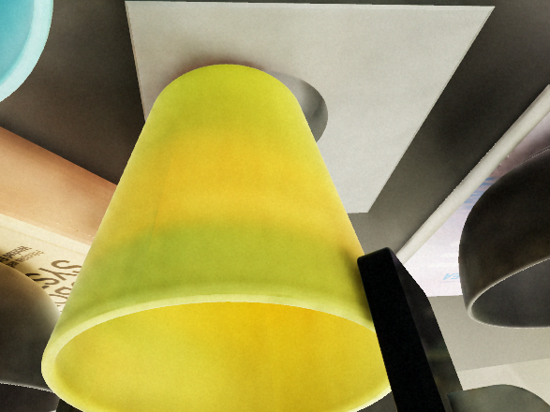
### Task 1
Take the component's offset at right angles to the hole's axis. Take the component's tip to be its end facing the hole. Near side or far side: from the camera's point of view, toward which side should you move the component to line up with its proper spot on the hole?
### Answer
Far side
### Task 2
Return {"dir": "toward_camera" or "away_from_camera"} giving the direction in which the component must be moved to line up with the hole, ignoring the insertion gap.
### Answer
{"dir": "away_from_camera"}
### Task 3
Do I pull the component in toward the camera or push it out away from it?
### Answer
Push it out away from the camera, 9.4 mm.
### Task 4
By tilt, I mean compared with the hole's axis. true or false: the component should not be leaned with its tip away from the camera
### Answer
true
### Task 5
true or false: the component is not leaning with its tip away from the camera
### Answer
false
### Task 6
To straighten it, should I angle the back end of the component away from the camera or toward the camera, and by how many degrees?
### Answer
Away from the camera, 11 degrees
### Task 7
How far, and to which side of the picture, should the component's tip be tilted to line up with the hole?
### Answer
2° to the left
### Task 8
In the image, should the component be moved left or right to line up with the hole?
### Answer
Right
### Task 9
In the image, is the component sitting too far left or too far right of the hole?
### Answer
Left
